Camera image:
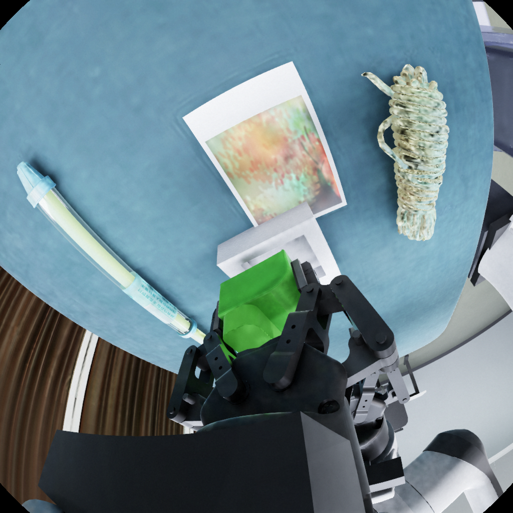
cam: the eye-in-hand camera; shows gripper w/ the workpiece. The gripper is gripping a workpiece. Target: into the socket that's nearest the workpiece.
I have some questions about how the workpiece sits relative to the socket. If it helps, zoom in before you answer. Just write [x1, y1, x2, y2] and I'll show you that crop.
[160, 180, 410, 430]
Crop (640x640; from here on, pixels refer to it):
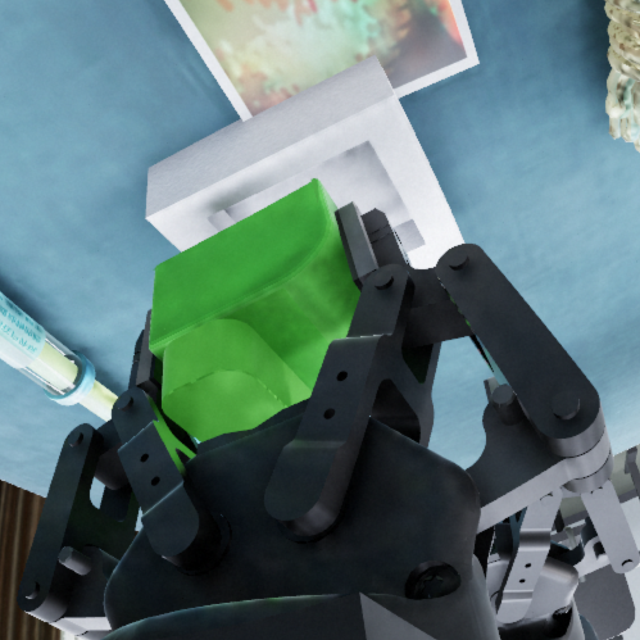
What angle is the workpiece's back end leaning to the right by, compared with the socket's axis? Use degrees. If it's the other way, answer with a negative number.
1.2
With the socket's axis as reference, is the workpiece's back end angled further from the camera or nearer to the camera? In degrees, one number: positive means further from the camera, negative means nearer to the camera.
-11.3
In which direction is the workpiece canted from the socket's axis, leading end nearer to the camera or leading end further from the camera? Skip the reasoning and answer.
further
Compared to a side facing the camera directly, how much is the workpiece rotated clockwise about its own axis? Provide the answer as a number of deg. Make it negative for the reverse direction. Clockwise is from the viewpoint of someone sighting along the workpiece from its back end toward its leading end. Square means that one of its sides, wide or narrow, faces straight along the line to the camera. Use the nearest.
-23.2
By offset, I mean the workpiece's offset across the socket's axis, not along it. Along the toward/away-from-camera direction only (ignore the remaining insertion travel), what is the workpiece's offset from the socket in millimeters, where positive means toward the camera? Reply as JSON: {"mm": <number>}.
{"mm": 9}
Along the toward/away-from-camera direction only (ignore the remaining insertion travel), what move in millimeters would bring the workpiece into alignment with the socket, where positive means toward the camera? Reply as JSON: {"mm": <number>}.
{"mm": -9}
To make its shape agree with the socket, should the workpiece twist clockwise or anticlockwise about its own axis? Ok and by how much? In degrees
clockwise, 1.0°
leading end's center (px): (280, 284)
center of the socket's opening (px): (323, 232)
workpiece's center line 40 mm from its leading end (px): (294, 371)
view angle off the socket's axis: 48.6°
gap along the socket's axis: 28 mm
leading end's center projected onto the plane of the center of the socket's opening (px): (271, 226)
